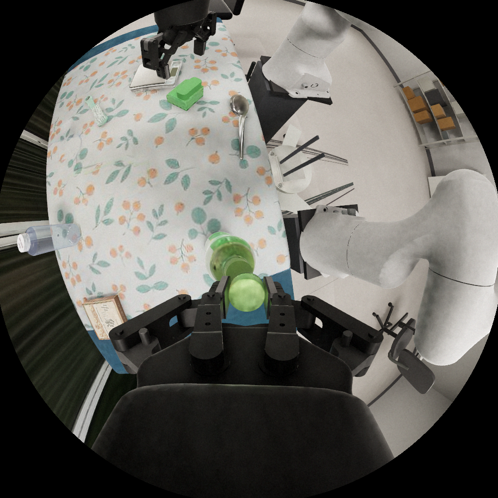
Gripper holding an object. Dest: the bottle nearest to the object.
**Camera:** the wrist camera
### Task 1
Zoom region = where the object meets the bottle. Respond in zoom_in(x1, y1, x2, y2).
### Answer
zoom_in(190, 240, 290, 340)
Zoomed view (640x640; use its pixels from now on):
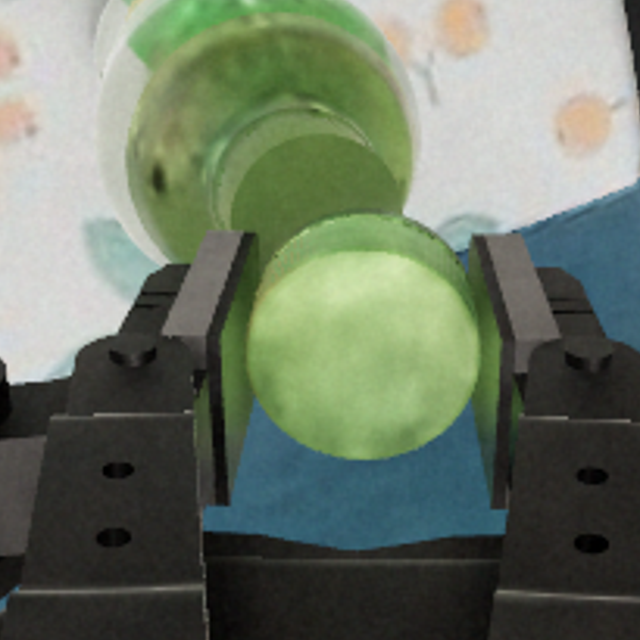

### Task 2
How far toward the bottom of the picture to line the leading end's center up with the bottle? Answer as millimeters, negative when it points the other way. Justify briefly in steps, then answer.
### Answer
Leading end at (364, 311), bottle at (317, 219)
Gap along the axis ≈ 9.9 mm
Pushed straight on, it lands at (349, 288)
Its miss has a component of 70.6 px toward the bottom of the picture
Scale that way ≈ 6.49 px/mm
Offset = 70.6 / 6.49 = 10.9 mm
Final answer: -10.9

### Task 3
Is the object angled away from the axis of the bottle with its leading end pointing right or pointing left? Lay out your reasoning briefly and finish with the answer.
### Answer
Leading end at (364, 311)
10 mm back along its center line: (363, 339)
If it were straight, that would be at (382, 338)
The difference has a component of 18.7 px left
At about 7.51 px/mm, that's 18.7 / 7.51 = 2.5 mm
Its tail end leans asin(2.5 / 10) = 14° that way, so its leading end points right
Final answer: Right
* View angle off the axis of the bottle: 20°
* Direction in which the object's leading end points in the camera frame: [0.01, -0.15, 0.99]
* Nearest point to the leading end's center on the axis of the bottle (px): (331, 240)
